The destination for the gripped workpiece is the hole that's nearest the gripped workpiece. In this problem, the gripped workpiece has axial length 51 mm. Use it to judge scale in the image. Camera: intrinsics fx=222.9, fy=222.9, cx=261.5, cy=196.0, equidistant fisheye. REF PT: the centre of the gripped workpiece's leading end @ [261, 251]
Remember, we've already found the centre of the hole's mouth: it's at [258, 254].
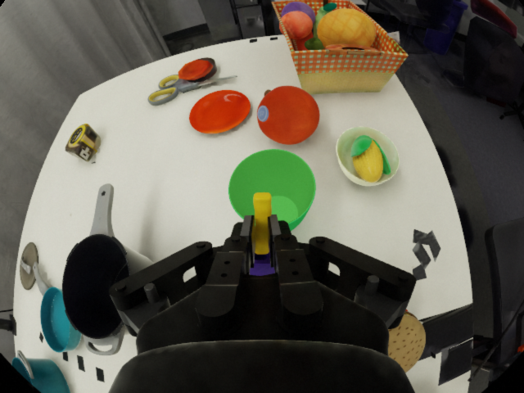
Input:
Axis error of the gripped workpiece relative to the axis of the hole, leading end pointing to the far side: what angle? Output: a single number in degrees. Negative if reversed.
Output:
-4
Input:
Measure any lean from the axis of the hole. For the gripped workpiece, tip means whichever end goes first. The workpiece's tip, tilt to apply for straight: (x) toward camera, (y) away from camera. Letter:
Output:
y
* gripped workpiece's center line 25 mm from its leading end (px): [261, 226]
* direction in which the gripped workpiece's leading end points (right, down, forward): [0.00, 0.87, 0.50]
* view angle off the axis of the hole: 41 degrees
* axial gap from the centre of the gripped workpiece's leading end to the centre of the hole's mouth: 0.28 cm
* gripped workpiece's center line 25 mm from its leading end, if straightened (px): [261, 228]
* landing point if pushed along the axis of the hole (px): [261, 253]
